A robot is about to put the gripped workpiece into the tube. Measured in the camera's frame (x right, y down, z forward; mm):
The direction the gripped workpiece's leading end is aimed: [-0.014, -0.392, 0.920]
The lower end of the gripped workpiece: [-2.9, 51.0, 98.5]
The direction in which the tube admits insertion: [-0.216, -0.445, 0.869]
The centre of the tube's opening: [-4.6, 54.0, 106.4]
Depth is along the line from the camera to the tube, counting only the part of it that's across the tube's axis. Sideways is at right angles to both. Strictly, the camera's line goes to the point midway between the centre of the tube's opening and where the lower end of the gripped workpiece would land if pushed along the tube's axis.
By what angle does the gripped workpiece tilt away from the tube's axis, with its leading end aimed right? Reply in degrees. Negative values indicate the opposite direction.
11
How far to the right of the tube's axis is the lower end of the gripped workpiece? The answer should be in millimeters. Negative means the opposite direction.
1.1
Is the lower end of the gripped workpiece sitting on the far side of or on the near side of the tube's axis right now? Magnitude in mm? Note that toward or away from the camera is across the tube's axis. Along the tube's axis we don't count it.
6.2 mm to the near side
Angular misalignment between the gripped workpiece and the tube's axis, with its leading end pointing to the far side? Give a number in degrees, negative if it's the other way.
5
